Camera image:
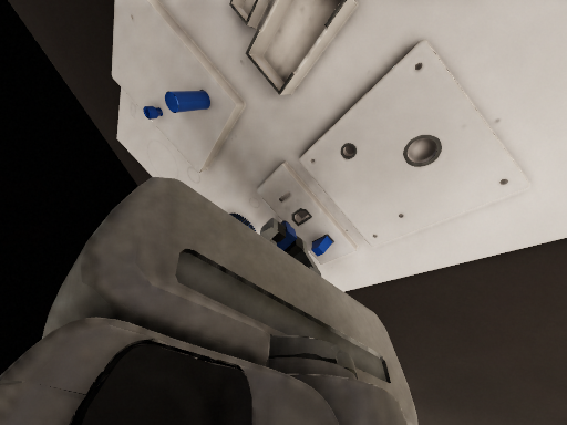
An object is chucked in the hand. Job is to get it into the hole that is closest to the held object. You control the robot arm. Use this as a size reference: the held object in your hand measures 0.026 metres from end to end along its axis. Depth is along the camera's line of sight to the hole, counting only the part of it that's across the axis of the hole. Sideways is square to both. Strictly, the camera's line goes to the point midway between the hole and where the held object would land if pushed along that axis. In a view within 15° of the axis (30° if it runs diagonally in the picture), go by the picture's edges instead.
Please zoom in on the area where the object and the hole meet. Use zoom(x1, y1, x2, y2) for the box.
zoom(220, 160, 340, 280)
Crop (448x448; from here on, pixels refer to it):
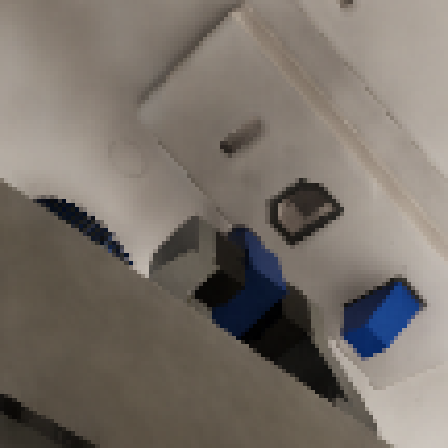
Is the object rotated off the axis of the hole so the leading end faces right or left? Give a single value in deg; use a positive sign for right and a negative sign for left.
-24
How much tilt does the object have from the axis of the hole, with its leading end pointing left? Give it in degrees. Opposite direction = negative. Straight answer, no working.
24
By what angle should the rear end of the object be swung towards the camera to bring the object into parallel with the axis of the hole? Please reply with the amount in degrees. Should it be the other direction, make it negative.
-22
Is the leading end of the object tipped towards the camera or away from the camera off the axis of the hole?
Away
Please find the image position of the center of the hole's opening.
x=300, y=210
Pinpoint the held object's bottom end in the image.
x=229, y=250
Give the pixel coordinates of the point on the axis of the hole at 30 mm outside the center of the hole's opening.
x=255, y=267
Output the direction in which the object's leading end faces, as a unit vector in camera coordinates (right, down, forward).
[-0.09, -0.45, 0.89]
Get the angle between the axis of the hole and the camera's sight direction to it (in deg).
39°
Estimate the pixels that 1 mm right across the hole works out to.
3.5
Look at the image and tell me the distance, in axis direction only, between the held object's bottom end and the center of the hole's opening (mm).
26.3 mm
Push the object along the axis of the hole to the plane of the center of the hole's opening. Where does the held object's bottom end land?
x=270, y=202
